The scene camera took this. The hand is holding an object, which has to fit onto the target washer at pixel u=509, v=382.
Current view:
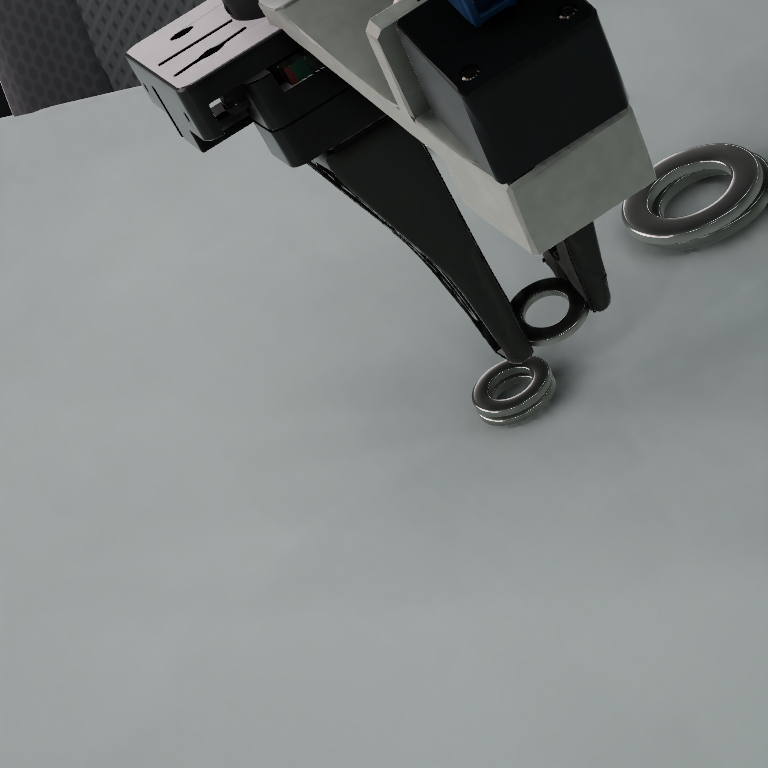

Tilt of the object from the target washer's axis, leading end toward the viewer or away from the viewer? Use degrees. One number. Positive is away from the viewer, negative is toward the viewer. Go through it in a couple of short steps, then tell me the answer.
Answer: Leading end at (548, 314)
10 mm back along its center line: (535, 284)
If it were straight, that would be at (531, 280)
The difference has a component of 4.6 px toward the viewer
At about 2.41 px/mm, that's 4.6 / 2.41 = 1.9 mm
Its top leans asin(1.9 / 10) = 11° that way, so its leading end points away from the viewer
=> 11

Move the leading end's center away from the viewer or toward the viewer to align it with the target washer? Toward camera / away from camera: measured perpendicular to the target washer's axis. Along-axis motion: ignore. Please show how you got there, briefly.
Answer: Leading end at (548, 314), target washer at (509, 382)
Gap along the axis ≈ 16.3 mm
Pushed straight on, it lands at (574, 367)
Its miss has a component of 15.3 px toward the viewer
Scale that way ≈ 2.45 px/mm
Offset = 15.3 / 2.45 = 6.2 mm
=> Away

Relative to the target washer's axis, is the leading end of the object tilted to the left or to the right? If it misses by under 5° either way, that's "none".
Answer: none

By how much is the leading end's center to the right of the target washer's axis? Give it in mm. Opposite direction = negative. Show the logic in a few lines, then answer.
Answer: Leading end at (548, 314), target washer at (509, 382)
Gap along the axis ≈ 16.3 mm
Pushed straight on, it lands at (574, 367)
Its miss has a component of 64.6 px to the right
Scale that way ≈ 4.34 px/mm
Offset = 64.6 / 4.34 = 14.9 mm
=> 14.9
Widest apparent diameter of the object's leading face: 86 px
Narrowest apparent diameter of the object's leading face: 60 px
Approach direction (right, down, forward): [0.40, 0.74, 0.55]
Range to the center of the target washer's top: 67.6 cm
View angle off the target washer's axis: 56°
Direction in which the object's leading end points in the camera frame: [0.33, 0.64, 0.70]
